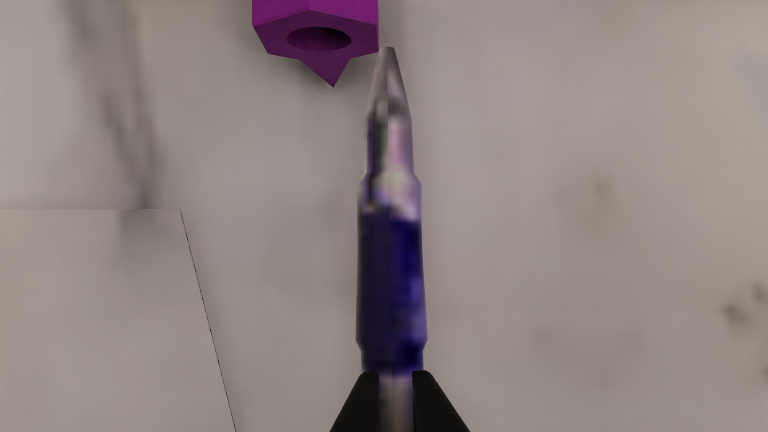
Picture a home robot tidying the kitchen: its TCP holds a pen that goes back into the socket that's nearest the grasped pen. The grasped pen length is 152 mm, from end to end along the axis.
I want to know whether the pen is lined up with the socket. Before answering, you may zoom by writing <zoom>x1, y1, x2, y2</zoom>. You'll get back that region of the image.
<zoom>170, 0, 540, 370</zoom>
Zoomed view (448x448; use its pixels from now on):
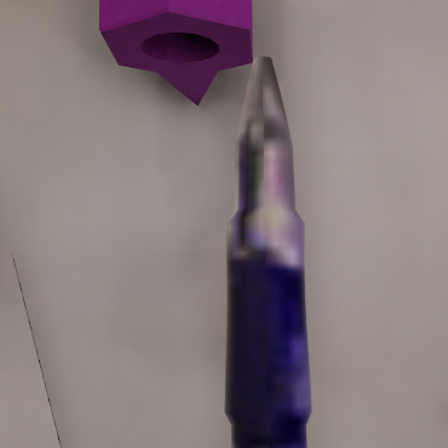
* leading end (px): [262, 58]
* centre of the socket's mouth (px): [180, 48]
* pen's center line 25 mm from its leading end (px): [266, 215]
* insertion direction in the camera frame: [-0.01, -0.99, 0.11]
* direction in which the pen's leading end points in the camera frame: [-0.02, -1.00, 0.08]
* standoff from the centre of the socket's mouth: 5.5 mm
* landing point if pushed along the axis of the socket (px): [262, 25]
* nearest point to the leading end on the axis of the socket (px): [180, 80]
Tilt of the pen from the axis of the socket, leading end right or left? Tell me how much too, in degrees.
1° left
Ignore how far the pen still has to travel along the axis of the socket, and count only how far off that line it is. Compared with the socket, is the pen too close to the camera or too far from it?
Too close
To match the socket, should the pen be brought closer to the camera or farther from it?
Farther
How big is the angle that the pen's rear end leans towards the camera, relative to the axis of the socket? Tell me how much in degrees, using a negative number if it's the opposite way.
-1
